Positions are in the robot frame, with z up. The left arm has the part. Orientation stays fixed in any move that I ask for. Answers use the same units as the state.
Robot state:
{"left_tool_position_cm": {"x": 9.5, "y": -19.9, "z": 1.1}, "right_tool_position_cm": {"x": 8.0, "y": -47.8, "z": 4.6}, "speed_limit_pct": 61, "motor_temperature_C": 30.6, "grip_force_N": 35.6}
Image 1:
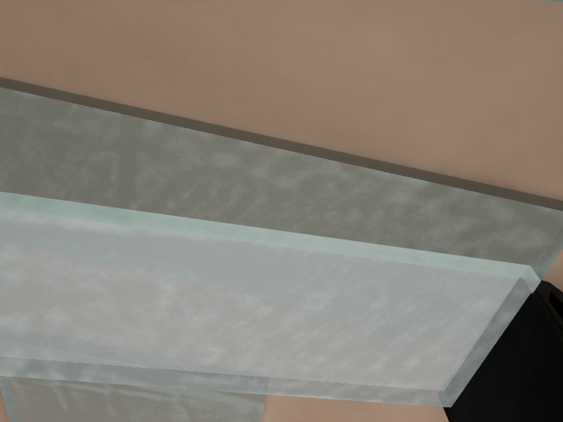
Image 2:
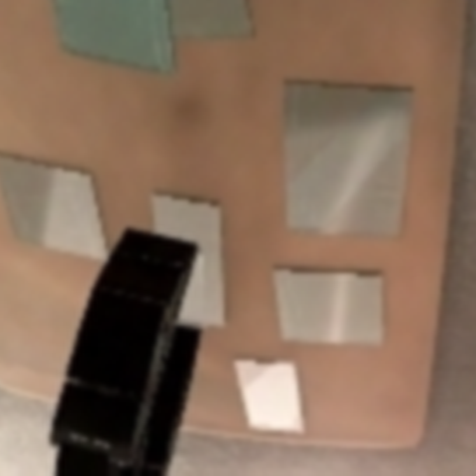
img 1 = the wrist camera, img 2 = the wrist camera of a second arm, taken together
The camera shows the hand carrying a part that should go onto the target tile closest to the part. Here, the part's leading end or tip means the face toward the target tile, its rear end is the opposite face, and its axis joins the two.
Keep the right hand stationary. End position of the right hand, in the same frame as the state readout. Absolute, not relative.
{"x": 8.0, "y": -47.8, "z": 4.6}
